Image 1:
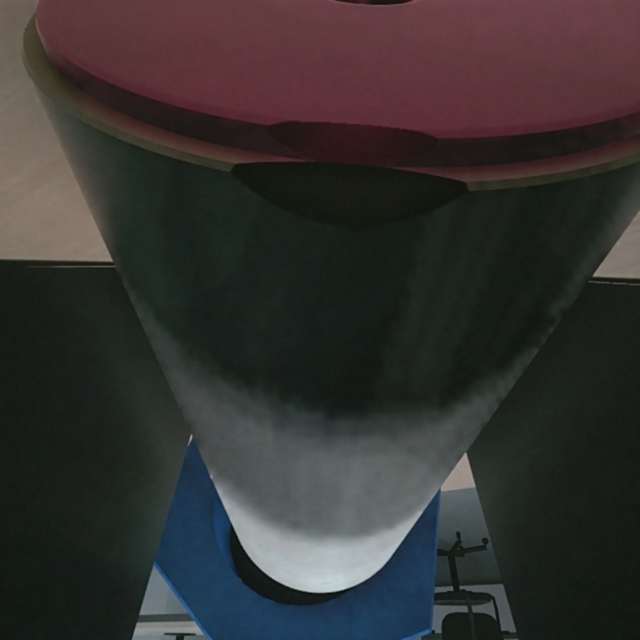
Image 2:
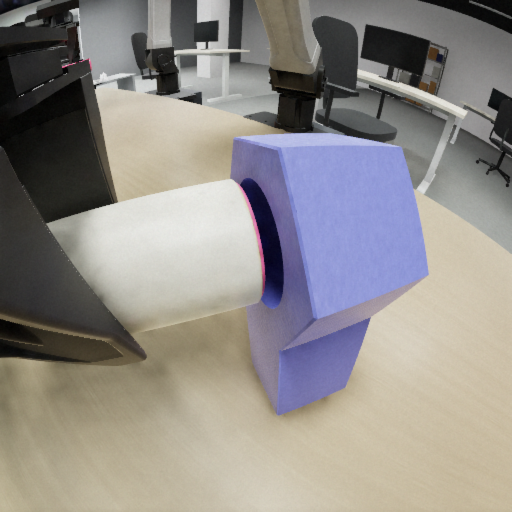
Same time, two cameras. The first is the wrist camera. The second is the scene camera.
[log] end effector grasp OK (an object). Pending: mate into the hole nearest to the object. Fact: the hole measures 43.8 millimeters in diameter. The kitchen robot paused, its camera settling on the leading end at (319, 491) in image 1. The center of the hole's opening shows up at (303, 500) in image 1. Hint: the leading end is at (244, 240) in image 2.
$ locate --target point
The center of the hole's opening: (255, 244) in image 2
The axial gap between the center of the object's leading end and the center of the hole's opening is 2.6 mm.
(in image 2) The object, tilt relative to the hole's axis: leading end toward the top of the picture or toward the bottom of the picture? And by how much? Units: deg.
1 degree up
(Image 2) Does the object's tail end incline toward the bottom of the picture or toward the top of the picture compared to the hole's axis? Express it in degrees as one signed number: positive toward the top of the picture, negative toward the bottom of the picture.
-1
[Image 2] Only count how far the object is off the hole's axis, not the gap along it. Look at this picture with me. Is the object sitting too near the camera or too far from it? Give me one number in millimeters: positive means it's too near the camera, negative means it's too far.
-3.9 mm
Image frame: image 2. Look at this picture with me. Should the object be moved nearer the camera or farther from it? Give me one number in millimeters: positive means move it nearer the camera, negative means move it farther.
+3.9 mm
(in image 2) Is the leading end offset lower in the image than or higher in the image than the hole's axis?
higher
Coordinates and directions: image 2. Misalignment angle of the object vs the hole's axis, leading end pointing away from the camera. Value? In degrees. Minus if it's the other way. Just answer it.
-1
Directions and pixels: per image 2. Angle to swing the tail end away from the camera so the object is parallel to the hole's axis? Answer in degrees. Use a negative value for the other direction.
-1
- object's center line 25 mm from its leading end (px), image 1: (323, 449)
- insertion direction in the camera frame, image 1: [-0.03, 0.62, 0.79]
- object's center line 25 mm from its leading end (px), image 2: (172, 257)
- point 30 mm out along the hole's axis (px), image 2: (165, 263)
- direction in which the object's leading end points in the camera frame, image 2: [0.94, -0.22, 0.25]
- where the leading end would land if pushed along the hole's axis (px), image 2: (251, 239)
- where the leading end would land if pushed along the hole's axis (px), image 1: (319, 494)
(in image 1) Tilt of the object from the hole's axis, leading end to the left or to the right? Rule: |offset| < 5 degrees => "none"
none
